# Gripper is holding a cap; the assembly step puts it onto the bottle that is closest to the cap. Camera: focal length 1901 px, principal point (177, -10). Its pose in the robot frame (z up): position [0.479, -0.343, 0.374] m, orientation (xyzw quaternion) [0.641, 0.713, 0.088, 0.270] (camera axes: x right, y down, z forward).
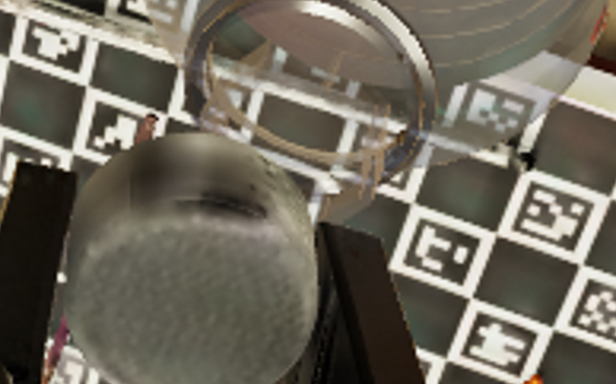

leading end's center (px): (191, 240)
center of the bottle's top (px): (286, 158)
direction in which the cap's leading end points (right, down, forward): [0.01, -0.47, 0.88]
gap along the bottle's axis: 0.0179 m
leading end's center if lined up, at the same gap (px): (248, 252)
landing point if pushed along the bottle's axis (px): (233, 147)

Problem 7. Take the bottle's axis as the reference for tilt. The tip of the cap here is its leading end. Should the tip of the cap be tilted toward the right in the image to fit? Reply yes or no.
yes

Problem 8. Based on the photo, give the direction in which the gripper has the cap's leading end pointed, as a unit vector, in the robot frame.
[0.04, -0.26, -0.96]

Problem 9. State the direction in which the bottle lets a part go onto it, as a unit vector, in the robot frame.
[0.00, 0.00, -1.00]

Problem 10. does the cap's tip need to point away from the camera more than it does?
no

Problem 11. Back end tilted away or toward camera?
toward

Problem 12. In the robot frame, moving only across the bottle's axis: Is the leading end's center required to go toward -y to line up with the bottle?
no
